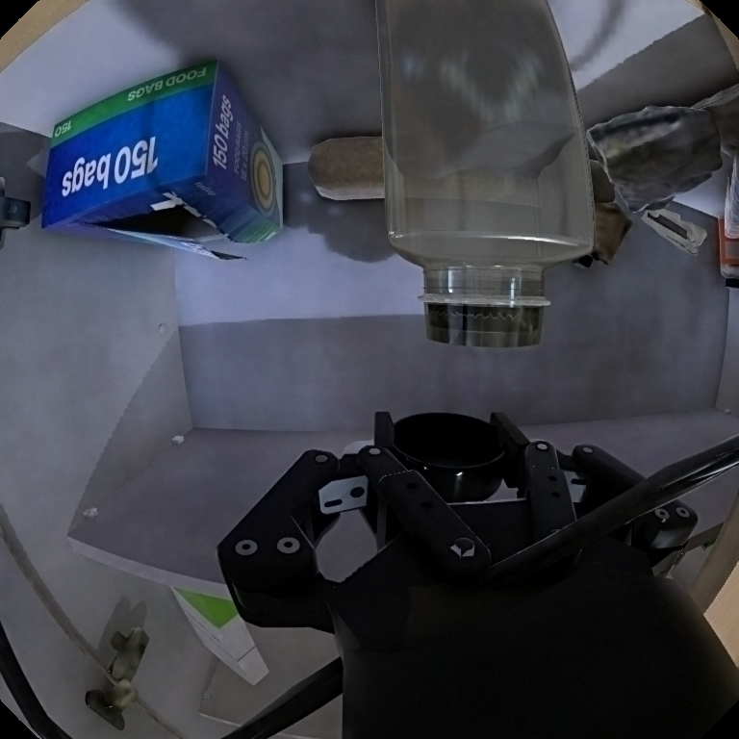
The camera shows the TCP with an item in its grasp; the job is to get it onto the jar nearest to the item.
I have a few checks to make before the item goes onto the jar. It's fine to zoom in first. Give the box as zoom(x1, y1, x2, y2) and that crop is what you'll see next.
zoom(320, 270, 630, 580)
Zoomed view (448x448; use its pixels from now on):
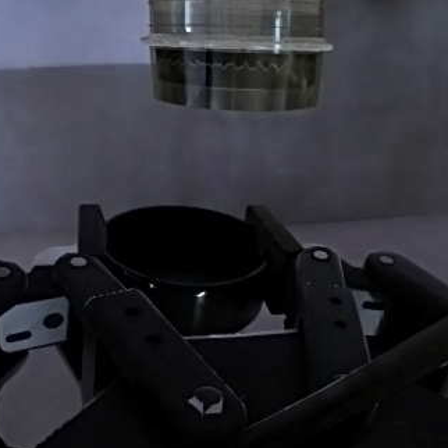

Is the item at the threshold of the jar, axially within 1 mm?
No
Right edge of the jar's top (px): (317, 101)

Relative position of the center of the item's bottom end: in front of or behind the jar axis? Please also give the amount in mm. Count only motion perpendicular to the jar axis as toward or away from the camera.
Unclear from this view: probably between 13.0 mm in front and 1.0 mm in front. A closer look or another angle would help.

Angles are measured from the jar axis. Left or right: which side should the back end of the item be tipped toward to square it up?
Right

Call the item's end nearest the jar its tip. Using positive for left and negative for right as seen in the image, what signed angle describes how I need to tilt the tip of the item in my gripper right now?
3°
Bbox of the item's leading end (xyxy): [96, 204, 273, 286]
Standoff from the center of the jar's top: 42.7 mm
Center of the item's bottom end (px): (185, 239)
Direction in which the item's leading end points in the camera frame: [0.02, -0.96, -0.28]
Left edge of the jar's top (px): (153, 95)

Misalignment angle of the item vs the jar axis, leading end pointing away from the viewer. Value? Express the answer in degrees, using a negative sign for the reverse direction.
-2

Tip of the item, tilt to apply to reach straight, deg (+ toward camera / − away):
-2°
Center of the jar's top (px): (235, 97)
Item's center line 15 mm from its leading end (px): (180, 280)
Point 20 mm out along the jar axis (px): (232, 164)
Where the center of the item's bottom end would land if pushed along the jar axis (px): (190, 99)
